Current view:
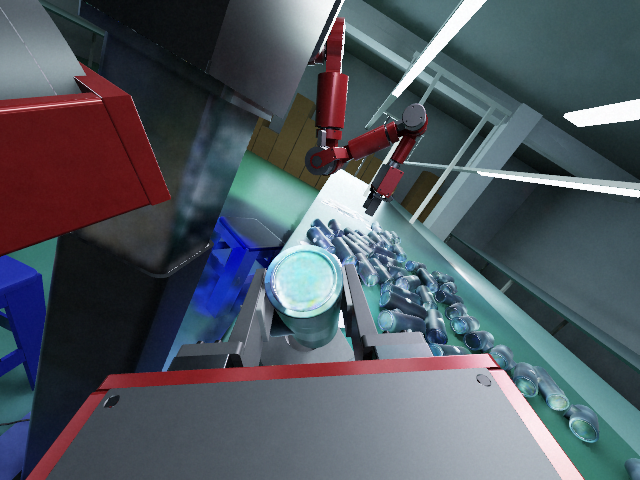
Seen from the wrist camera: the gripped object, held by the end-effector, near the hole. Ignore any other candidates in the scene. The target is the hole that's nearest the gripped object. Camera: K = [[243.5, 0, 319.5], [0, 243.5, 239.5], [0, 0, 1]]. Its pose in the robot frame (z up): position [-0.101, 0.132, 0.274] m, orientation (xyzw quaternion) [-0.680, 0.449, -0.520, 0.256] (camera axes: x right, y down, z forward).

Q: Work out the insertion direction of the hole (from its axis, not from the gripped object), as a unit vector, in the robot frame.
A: [0.57, -0.41, -0.71]
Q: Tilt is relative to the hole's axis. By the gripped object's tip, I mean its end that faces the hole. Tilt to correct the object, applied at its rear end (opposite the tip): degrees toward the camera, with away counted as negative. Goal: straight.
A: -3°
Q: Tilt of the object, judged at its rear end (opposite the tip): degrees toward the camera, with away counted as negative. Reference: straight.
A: 3°
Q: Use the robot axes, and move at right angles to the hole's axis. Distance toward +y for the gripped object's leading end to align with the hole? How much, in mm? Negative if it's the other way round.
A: 13
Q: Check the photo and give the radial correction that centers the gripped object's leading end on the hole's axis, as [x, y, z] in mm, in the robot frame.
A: [4.6, 13.4, -4.1]
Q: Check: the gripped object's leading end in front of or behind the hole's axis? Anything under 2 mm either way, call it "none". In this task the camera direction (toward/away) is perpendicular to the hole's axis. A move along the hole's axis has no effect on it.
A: in front
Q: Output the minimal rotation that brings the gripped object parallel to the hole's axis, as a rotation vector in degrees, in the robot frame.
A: [-1, 3, -2]
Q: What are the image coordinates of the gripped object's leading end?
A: (314, 322)
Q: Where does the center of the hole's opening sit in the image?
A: (305, 329)
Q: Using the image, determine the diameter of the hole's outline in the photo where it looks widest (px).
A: 44 px
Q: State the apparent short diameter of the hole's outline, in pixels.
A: 41 px
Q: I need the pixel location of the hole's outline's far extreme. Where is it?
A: (299, 309)
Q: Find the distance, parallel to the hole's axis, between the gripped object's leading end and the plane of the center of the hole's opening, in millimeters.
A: Hard to tell at this size: roughly 31 to 62 mm. A closer look would help.
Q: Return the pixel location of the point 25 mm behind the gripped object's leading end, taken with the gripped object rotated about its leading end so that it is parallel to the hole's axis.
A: (312, 314)
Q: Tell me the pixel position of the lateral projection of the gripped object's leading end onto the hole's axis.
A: (300, 316)
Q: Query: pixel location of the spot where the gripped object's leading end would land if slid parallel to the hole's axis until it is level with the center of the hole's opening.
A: (317, 334)
